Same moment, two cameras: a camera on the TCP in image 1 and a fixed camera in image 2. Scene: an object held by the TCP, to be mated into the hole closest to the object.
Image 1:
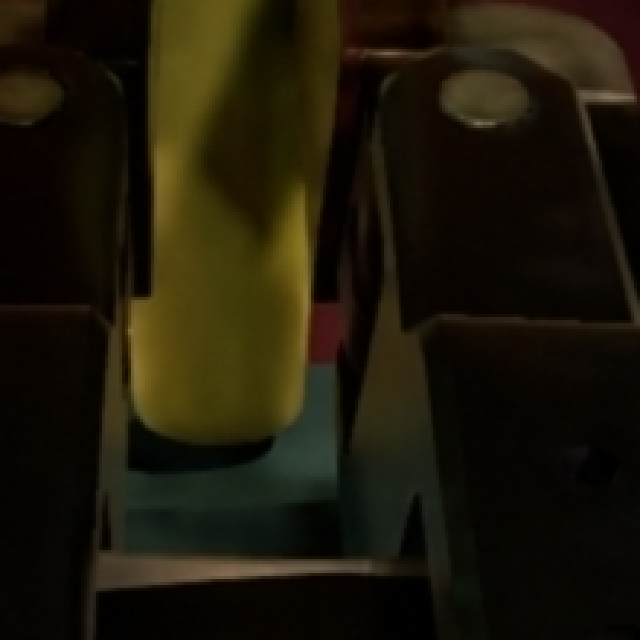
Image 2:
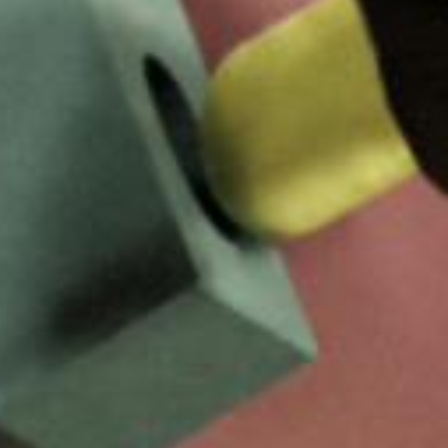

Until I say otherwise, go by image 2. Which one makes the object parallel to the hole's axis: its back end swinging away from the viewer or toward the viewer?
away

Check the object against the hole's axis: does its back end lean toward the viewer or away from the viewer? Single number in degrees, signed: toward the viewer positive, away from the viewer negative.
6

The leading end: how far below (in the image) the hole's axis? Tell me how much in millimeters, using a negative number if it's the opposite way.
3.0

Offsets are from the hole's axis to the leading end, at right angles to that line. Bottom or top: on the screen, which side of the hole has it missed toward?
bottom

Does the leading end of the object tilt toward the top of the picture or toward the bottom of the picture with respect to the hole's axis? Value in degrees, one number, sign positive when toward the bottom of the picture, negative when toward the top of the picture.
-3

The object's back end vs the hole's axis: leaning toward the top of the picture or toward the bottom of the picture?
down

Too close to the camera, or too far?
Too close.

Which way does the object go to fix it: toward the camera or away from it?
Away from the camera, 1.9 mm.
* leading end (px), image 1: [216, 435]
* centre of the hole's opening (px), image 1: [188, 441]
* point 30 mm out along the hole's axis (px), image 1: [159, 265]
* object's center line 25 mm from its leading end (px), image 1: [220, 300]
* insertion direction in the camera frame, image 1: [0.15, 0.66, 0.74]
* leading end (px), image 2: [209, 175]
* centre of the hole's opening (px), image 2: [190, 148]
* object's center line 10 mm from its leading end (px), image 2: [296, 126]
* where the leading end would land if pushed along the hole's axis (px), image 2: [203, 179]
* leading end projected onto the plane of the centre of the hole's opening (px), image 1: [217, 439]

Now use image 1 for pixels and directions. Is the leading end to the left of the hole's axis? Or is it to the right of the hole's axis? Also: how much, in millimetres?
right, 3.6 mm

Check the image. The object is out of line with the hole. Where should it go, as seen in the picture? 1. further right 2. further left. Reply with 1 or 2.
2
